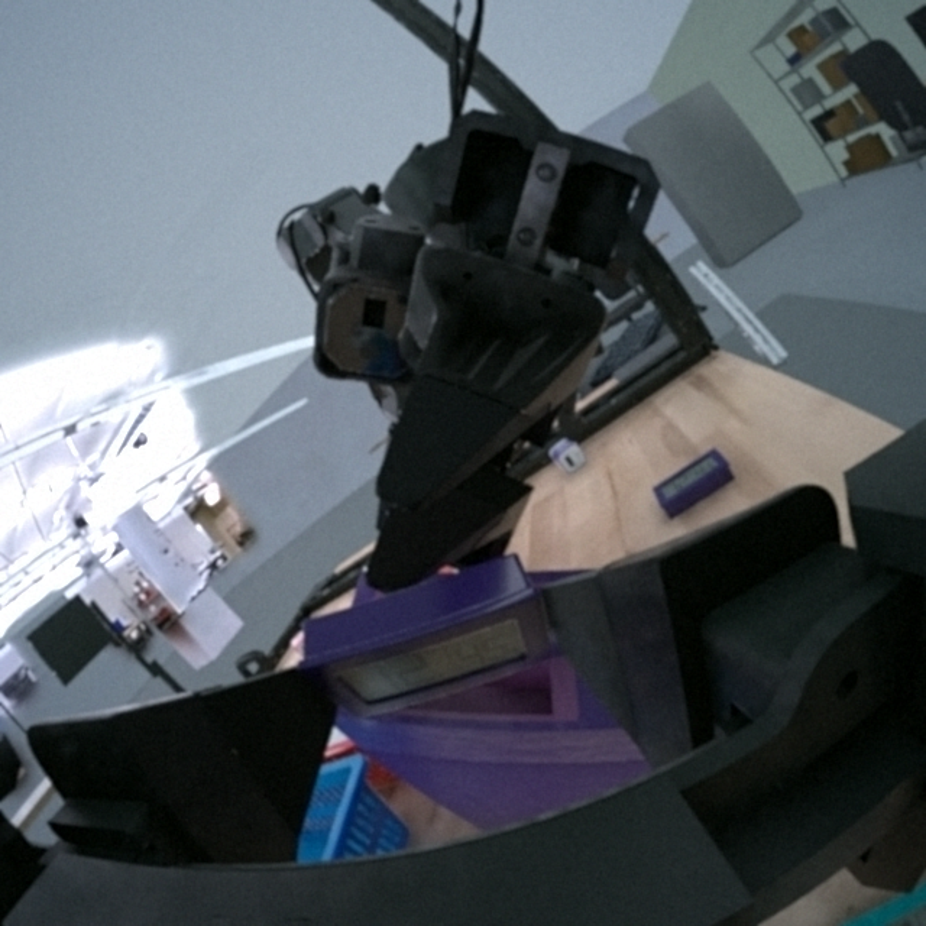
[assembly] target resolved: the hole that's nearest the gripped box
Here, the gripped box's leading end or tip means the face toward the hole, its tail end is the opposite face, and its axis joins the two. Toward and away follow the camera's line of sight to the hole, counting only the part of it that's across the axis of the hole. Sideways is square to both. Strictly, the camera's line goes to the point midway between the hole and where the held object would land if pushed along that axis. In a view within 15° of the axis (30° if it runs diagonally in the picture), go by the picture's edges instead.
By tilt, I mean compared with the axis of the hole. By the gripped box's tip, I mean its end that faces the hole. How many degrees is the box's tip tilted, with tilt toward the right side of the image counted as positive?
4.5°
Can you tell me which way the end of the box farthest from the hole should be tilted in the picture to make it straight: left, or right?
Right
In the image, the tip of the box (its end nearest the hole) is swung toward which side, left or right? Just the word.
right
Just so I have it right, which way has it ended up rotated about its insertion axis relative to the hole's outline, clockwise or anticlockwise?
Anticlockwise
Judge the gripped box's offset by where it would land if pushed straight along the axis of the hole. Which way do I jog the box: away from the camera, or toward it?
away
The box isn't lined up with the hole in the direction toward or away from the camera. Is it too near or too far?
Too near
